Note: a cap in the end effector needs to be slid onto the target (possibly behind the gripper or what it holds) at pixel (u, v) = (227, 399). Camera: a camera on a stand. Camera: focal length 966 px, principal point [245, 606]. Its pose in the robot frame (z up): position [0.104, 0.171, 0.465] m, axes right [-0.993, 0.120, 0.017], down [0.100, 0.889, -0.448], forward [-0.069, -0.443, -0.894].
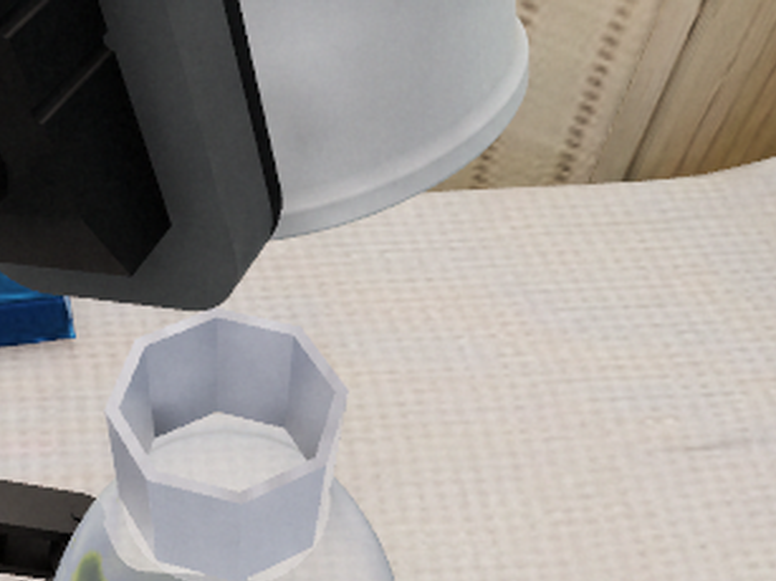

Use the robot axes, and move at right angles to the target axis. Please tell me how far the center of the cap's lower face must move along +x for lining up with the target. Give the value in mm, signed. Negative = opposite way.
5

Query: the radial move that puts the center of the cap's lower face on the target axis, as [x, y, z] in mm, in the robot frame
[5.1, -2.2, 0.0]

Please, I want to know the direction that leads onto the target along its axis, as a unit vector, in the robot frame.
[0.00, 0.00, -1.00]

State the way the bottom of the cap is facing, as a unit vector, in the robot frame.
[-0.23, 0.21, -0.95]

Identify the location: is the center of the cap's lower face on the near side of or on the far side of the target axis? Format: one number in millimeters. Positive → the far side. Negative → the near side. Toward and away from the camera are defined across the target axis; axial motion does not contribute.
-1

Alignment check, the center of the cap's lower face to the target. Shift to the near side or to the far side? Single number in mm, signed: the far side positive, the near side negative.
1

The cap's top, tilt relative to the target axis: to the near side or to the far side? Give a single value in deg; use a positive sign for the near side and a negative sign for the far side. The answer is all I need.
-10.5

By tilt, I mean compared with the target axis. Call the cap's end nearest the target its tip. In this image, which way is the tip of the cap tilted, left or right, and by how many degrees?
Right, 14.8 degrees

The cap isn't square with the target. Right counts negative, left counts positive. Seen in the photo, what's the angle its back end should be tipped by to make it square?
-14.8°

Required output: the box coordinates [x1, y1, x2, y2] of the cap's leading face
[87, 5, 528, 247]

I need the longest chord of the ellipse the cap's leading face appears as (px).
456 px

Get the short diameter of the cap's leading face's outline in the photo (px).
214 px

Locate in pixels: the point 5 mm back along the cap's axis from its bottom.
[284, 46]

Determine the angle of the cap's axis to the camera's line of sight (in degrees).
64.7°

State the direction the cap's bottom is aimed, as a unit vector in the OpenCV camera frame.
[0.23, 0.59, 0.77]

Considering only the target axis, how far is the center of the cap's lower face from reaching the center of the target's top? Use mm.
36 mm

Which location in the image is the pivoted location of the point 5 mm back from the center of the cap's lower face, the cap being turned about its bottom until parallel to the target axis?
[302, 51]

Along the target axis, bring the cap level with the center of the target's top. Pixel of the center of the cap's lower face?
[276, 411]

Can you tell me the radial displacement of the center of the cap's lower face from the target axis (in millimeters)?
6 mm
